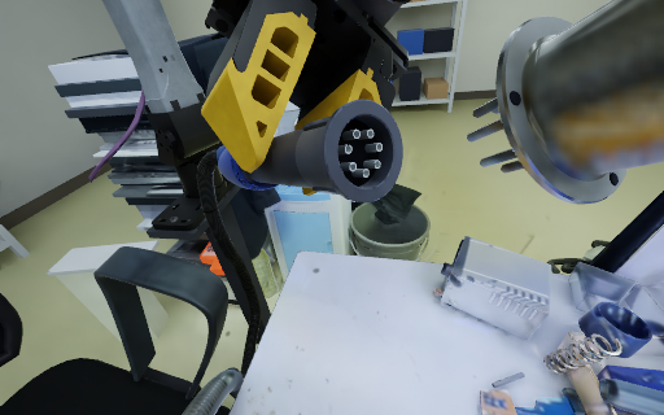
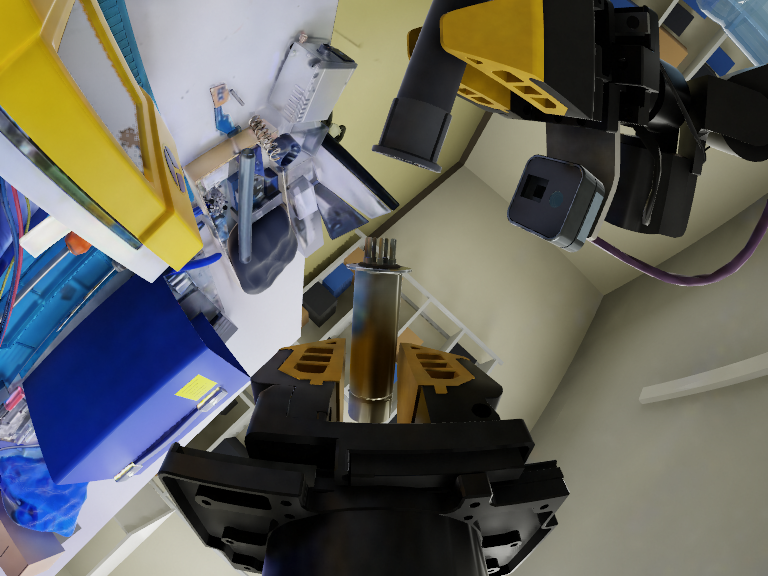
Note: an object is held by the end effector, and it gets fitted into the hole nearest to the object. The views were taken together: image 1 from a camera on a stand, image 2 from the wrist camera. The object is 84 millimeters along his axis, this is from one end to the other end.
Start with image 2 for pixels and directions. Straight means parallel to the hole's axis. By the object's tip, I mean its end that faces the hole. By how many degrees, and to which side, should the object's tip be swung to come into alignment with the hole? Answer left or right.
14 degrees, right
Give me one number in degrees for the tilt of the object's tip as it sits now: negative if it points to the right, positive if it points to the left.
+14°
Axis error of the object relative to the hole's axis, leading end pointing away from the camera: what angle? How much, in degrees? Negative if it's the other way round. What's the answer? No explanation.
12
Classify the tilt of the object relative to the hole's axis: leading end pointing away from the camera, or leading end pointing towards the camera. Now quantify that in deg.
Away, 12°
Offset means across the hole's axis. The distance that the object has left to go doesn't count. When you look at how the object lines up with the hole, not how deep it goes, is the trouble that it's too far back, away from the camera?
Yes
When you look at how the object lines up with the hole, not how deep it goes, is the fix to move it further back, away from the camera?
No
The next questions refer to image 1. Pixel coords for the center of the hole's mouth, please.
(368, 152)
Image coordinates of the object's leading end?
(492, 139)
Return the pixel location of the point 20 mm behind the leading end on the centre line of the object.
(630, 84)
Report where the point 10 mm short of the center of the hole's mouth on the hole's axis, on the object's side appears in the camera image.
(392, 150)
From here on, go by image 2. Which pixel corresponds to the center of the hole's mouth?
(405, 161)
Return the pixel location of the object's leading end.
(381, 237)
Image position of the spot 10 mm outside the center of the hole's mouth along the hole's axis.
(398, 184)
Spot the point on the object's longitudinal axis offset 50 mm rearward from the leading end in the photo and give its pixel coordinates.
(373, 348)
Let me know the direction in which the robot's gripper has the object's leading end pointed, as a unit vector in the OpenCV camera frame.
[0.07, -0.99, -0.14]
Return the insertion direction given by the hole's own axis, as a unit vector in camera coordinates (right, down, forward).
[0.31, -0.89, -0.33]
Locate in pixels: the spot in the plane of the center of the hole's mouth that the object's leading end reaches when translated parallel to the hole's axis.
(407, 162)
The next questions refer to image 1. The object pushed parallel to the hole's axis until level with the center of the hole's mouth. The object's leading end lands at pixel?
(373, 150)
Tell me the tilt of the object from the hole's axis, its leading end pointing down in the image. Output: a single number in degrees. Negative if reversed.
15
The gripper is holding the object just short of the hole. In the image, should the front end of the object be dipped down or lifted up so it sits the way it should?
up
